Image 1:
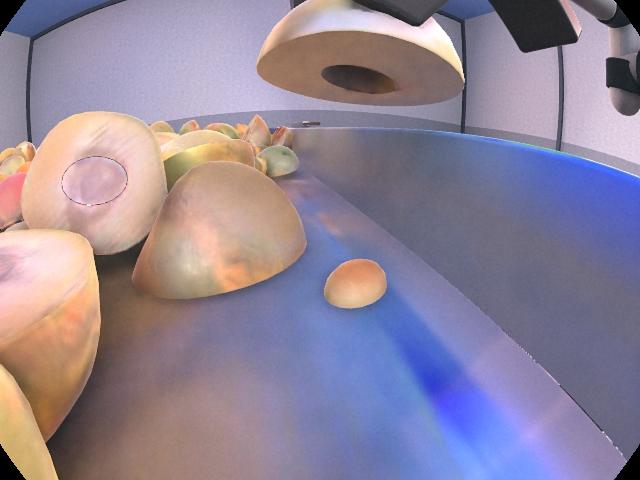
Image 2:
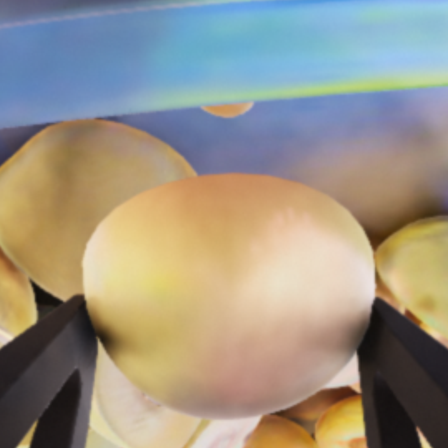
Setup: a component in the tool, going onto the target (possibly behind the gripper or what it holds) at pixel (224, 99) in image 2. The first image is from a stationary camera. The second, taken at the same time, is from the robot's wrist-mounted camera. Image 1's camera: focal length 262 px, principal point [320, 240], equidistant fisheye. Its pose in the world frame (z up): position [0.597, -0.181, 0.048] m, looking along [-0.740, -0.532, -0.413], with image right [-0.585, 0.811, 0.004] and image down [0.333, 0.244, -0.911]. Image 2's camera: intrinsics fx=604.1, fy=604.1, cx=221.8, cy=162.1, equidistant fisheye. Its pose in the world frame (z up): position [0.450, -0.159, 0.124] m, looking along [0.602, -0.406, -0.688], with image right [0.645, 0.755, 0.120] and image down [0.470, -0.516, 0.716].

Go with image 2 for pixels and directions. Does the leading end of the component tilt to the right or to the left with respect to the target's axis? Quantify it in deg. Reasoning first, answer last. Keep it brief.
Leading end at [230, 282]
20 mm back along its center line: [230, 372]
If it were straight, that would be at [245, 377]
The difference has a component of 13.0 px to the left
At about 5.83 px/mm, that's 13.0 / 5.83 = 2.2 mm
Its back end leans asin(2.2 / 20) = 6° that way, so its leading end points to the right
So: 6 degrees right
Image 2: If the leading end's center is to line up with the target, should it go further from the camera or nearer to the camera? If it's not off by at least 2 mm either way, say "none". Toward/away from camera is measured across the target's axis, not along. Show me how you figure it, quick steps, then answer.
Image 2: leading end at [230, 282], target at [224, 99]
Image 1: leading end at [359, 80], target at [358, 264]
Let g be the gap along the axis, d the offset away from image 2's camera, and s the offset to the right in image 2
s ≈ -5.3 mm
In image 2 it looks 34.1 mm out along the axis: 0.65 g + 0.76 d + 0.02 s = 34.1
In image 1 it looks 48.8 mm out along the axis: 0.87 g - 0.25 d - 0.42 s = 48.8
Solving: g = 53.4 mm, d = -0.6 mm
So: none
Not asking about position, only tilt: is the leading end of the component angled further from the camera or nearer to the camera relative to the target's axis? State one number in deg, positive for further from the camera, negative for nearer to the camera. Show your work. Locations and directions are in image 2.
If it were straight, the component would be seen about 58° from end-on
It's seen about 51° from end-on
Its back end leans 58 - 51 = 7° nearer to the camera, so its leading end points further from the camera
So: 7
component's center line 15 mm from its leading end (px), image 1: [362, 35]
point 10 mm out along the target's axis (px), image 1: [360, 233]
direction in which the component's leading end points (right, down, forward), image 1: [-0.08, 0.96, 0.27]
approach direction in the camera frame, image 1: [0.00, 0.91, 0.41]
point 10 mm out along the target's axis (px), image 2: [229, 126]
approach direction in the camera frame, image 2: [-0.12, -0.72, 0.69]
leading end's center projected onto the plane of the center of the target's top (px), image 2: [202, 101]
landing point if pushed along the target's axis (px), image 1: [353, 256]
